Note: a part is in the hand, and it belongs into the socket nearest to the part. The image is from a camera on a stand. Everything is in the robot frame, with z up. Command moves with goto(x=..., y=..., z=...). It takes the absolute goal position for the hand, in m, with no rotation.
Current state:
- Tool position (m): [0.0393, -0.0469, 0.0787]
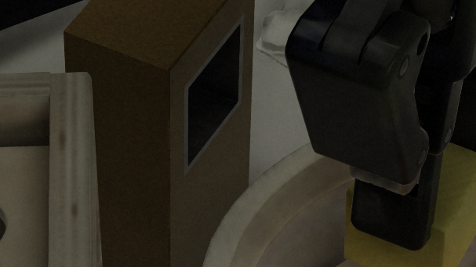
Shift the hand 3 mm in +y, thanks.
goto(x=0.0393, y=-0.0439, z=0.0787)
